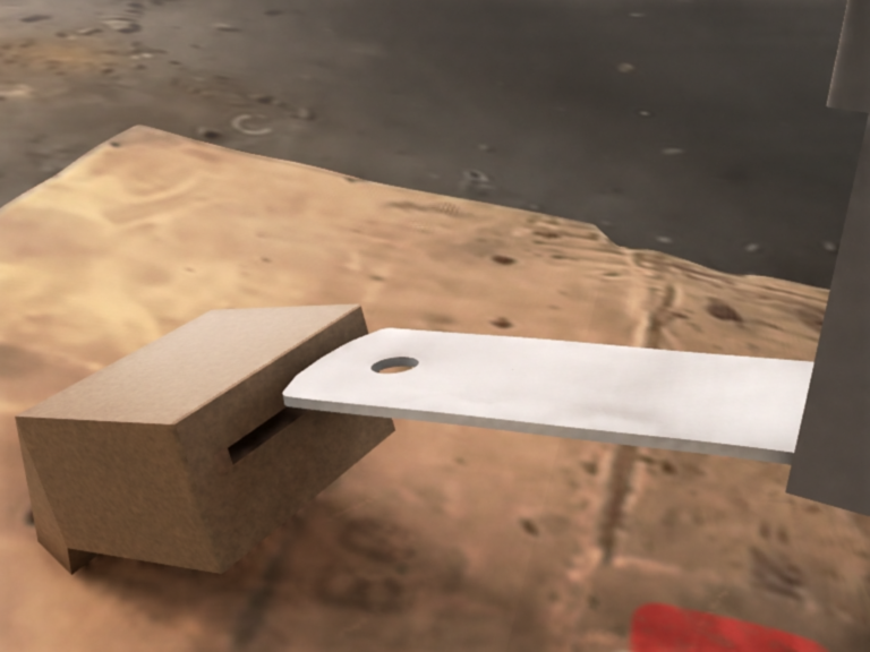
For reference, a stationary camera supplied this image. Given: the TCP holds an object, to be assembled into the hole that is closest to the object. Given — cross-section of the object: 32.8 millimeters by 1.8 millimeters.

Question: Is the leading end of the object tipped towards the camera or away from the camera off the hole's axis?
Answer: towards

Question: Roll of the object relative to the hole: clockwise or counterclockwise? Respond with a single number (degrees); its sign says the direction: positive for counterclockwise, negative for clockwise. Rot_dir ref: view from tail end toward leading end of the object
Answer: -3

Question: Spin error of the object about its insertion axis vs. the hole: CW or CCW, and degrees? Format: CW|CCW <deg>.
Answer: CW 3

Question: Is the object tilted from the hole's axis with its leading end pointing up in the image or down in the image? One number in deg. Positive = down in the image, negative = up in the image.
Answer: -4

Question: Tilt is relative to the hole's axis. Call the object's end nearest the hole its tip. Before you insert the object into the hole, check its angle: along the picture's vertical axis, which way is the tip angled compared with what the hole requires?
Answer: Up

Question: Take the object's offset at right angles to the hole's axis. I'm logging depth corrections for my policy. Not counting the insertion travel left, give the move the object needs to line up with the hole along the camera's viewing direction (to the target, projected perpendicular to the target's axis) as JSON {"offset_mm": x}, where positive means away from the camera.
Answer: {"offset_mm": -3.2}

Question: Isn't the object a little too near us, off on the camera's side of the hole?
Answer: No
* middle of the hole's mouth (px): [296, 409]
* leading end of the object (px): [323, 361]
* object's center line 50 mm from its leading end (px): [593, 388]
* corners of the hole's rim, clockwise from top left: [227, 447], [351, 361], [356, 376], [233, 465]
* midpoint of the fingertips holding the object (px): [867, 419]
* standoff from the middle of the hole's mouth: 0.0032 m
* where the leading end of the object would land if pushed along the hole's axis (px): [310, 361]
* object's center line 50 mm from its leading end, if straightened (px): [580, 362]
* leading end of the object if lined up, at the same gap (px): [310, 410]
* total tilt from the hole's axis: 7 deg
